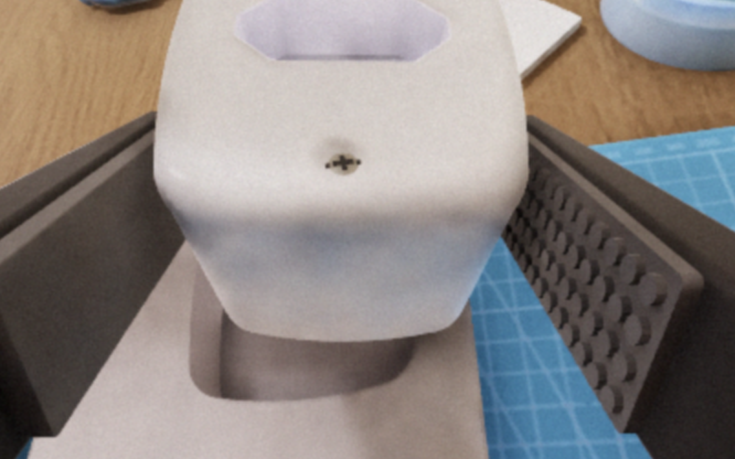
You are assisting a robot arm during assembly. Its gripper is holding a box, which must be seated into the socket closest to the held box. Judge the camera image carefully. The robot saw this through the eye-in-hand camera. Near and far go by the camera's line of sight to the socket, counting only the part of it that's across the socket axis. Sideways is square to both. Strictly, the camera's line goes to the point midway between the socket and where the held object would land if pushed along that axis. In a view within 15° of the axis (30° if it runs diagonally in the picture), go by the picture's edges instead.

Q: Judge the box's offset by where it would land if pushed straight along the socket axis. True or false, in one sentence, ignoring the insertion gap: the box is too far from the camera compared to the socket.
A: True, it is too far from the camera.
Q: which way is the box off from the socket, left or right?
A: right
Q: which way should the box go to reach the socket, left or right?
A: left
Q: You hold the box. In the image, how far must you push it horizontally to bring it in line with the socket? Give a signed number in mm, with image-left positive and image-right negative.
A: +16.0 mm
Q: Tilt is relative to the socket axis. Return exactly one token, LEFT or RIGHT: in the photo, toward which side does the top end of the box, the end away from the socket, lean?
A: RIGHT
